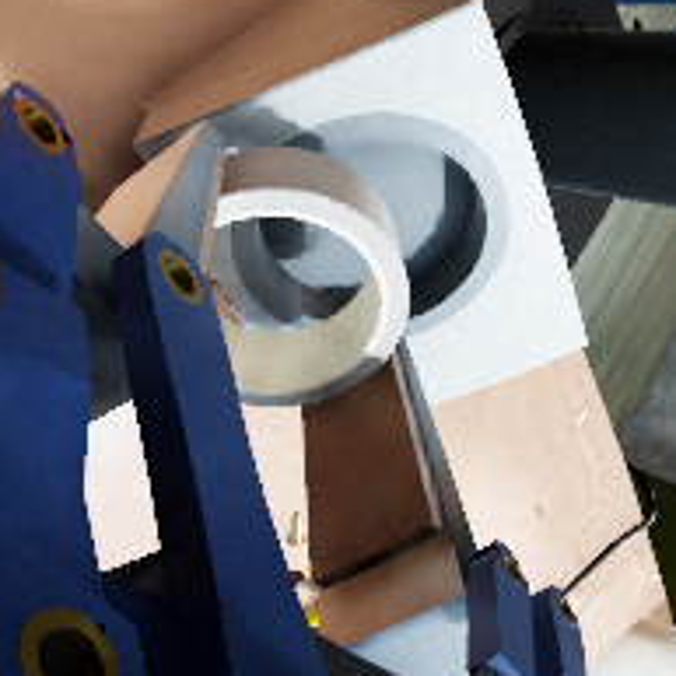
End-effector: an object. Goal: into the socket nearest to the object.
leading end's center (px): (275, 256)
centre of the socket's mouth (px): (372, 240)
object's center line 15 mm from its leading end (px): (272, 299)
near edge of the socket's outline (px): (370, 136)
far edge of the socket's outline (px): (372, 327)
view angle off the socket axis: 35 degrees
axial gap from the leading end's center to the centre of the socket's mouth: 7.0 mm
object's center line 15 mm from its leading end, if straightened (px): (272, 306)
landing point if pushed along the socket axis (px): (276, 235)
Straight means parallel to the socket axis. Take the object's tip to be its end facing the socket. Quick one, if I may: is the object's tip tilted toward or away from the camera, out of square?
Away
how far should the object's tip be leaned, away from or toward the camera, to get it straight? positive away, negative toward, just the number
-5°
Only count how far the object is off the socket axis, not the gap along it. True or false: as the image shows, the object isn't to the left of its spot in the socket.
False
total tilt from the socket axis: 5 degrees
